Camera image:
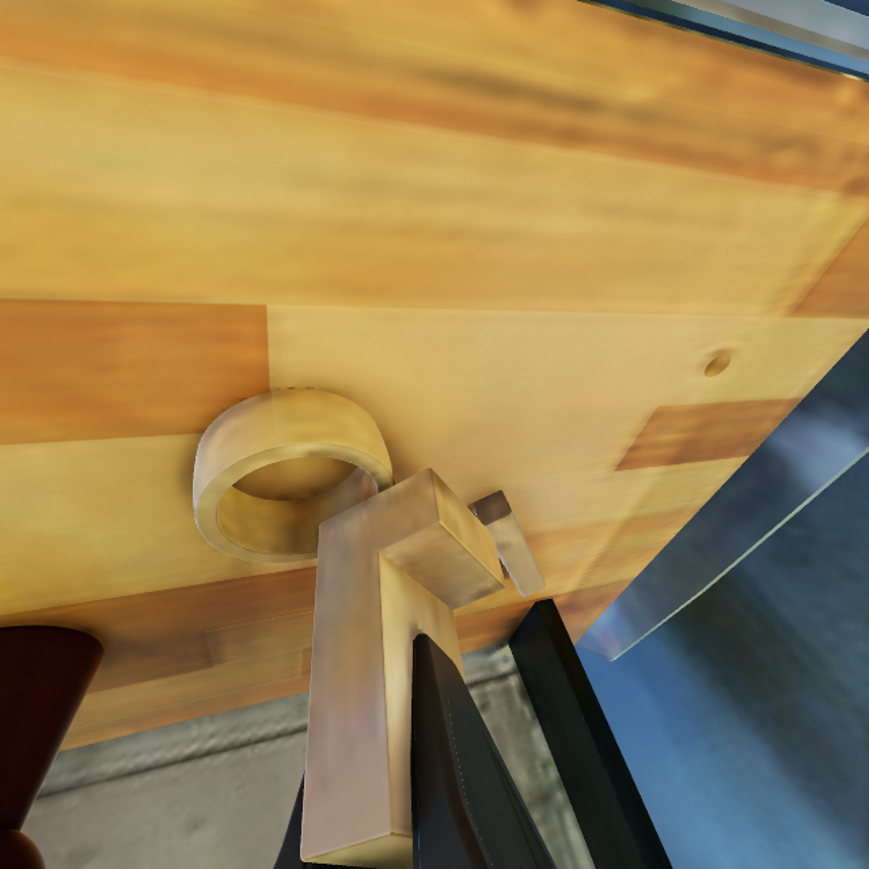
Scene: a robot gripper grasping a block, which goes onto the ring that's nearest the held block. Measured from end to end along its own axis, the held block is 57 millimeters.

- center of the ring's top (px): (302, 510)
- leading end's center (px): (409, 528)
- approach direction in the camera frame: [-0.29, -0.70, 0.65]
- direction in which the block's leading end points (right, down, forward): [-0.13, -0.66, 0.74]
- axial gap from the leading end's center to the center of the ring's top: 3.8 mm
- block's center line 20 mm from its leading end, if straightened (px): (435, 609)
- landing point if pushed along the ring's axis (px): (405, 515)
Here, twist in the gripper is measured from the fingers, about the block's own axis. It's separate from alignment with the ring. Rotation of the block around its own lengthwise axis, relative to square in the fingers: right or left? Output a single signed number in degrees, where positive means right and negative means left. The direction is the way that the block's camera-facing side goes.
0
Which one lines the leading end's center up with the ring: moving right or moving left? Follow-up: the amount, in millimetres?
left, 21.8 mm
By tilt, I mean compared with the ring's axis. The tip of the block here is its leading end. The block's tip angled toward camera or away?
away
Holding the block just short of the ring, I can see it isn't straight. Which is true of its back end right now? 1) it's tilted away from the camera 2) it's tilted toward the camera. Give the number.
2
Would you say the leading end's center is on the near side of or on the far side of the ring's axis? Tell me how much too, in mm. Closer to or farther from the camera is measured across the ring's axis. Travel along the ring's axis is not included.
far side, 11.7 mm
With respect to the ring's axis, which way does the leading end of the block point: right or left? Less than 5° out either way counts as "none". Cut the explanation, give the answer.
right
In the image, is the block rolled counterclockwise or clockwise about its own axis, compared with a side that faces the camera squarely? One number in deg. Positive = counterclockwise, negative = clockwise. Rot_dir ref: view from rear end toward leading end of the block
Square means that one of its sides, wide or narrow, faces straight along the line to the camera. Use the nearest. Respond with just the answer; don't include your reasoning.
+28
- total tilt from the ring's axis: 11°
